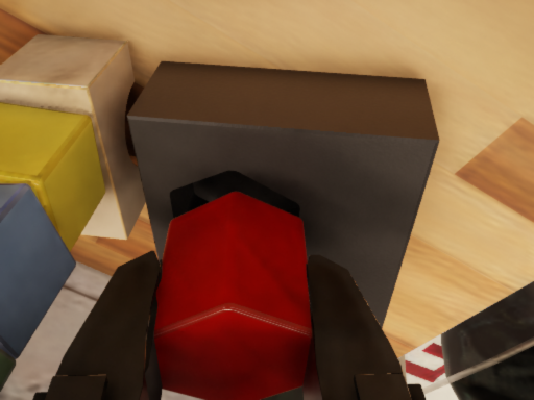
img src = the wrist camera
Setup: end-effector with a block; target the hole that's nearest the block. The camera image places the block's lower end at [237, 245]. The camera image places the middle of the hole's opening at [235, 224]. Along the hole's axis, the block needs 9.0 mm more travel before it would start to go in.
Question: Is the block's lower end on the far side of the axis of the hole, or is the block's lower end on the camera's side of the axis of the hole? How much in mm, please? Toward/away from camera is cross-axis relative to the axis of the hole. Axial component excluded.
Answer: 1.2 mm to the camera's side
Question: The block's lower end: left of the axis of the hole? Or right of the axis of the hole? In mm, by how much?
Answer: 2.2 mm right
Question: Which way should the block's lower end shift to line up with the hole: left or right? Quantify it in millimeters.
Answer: 2.2 mm left
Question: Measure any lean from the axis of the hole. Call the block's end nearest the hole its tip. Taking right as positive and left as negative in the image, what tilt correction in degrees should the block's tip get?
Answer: 9°
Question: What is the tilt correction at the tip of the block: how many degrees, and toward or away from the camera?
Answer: 5° toward the camera
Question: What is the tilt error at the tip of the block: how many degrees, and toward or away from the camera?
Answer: 5° away from the camera
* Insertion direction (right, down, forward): [0.13, -0.67, 0.73]
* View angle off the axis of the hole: 46 degrees
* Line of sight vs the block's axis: 45 degrees
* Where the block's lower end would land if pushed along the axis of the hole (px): [242, 223]
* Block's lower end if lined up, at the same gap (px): [230, 245]
